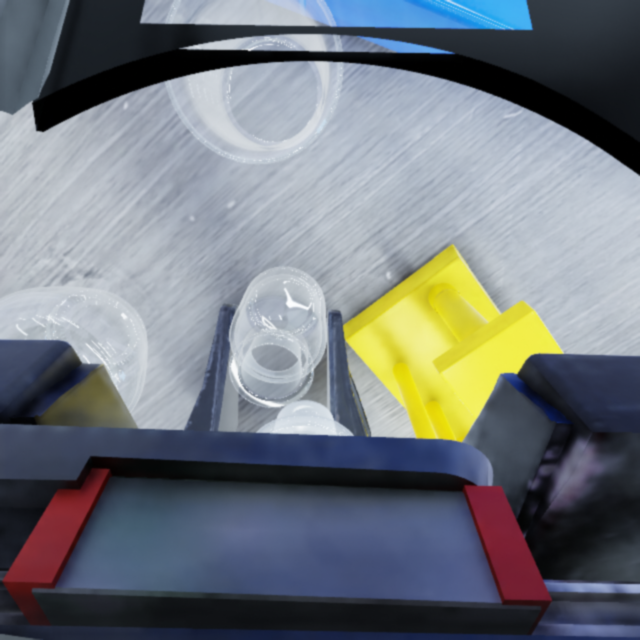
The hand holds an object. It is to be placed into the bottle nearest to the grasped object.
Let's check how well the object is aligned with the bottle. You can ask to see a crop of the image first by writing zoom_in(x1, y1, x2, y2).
zoom_in(190, 300, 410, 520)
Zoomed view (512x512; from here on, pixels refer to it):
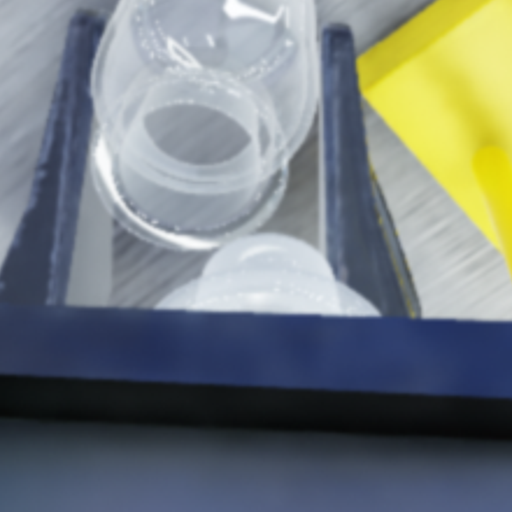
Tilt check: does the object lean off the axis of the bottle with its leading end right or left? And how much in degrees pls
0°
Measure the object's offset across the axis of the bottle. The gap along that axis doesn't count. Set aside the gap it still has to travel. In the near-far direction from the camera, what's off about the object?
It's too far from the camera.
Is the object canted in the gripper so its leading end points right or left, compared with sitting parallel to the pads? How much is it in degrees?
0°
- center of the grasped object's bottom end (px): [267, 289]
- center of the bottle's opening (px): [188, 169]
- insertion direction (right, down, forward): [-0.01, -0.37, 0.93]
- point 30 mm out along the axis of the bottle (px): [167, 274]
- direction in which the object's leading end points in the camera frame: [-0.01, -0.41, 0.91]
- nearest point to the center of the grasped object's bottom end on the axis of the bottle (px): [178, 219]
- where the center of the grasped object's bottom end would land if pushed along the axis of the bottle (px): [270, 234]
